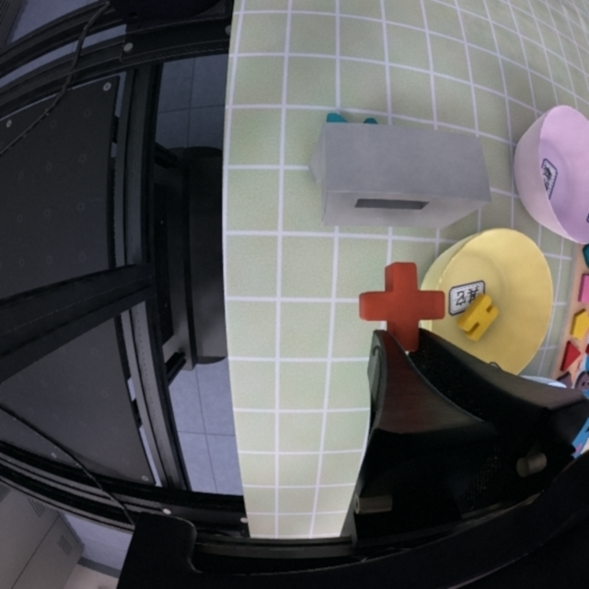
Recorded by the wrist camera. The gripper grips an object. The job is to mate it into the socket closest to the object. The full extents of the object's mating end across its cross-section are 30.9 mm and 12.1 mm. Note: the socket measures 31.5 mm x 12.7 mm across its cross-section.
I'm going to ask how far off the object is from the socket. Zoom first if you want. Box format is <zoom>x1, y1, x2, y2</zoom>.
<zoom>280, 120, 540, 380</zoom>
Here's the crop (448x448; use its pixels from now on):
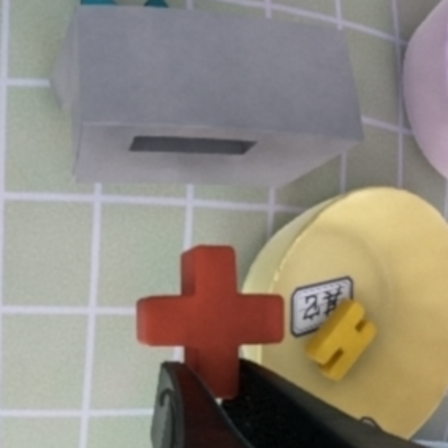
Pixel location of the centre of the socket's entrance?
(192, 145)
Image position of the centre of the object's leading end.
(206, 247)
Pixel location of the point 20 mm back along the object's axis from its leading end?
(209, 337)
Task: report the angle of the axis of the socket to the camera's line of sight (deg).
72
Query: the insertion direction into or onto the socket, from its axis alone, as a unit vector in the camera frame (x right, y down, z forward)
[-0.01, -1.00, 0.02]
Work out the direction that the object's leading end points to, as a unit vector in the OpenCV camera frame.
[-0.02, -1.00, 0.04]
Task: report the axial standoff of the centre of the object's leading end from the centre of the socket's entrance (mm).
27.1
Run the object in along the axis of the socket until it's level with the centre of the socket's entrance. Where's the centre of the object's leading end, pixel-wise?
(199, 132)
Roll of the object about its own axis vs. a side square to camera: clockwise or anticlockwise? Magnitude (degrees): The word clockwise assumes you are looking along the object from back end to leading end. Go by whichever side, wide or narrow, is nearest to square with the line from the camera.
19° clockwise
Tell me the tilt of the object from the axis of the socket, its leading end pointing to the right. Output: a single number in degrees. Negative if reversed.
-1
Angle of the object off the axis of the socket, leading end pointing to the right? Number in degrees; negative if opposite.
-1
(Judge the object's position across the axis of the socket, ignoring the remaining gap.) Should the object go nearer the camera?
No
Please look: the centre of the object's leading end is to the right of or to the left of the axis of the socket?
right
